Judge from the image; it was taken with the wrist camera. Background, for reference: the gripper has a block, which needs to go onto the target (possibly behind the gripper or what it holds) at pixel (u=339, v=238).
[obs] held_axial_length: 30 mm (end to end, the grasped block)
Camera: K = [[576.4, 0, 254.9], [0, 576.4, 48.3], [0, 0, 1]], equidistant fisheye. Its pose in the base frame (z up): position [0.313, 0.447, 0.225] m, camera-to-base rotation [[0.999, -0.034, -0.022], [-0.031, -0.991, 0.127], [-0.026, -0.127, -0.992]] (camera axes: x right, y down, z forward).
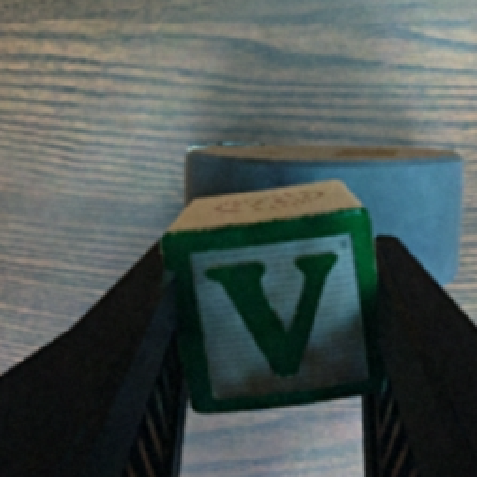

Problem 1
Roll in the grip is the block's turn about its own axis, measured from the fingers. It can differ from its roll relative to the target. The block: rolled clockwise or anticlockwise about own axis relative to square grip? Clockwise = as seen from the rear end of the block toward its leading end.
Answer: anticlockwise

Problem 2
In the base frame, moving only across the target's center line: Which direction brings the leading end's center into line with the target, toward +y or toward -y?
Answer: +y

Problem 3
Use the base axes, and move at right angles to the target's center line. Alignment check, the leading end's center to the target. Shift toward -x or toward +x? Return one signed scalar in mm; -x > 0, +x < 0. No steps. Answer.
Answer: -13

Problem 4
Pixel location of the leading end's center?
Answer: (276, 264)

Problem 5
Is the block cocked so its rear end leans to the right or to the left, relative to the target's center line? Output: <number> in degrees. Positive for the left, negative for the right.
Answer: 0

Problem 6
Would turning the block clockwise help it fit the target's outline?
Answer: Yes.

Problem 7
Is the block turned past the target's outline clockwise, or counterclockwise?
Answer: counterclockwise

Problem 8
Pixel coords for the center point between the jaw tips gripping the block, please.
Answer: (278, 264)

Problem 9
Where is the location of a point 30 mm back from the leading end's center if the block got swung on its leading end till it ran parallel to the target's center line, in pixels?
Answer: (278, 315)

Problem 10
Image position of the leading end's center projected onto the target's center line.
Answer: (346, 251)

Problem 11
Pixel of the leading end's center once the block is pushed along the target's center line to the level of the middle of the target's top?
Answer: (275, 249)

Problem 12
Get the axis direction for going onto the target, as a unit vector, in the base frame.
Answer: [0.00, 0.00, -1.00]

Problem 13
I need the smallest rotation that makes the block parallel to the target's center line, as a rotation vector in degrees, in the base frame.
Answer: [-1, 0, 0]

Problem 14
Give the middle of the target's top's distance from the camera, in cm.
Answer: 12.4 cm

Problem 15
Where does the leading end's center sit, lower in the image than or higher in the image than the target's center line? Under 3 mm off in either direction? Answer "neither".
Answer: neither

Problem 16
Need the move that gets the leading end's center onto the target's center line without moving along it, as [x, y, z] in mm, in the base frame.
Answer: [13.4, 2.0, 0.0]

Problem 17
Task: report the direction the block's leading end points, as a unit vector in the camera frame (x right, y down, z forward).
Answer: [0.03, 0.10, 0.99]

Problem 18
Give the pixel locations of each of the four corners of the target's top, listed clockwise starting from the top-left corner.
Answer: (299, 162), (381, 162), (376, 308), (296, 309)

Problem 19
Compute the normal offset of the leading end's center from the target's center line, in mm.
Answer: 14 mm
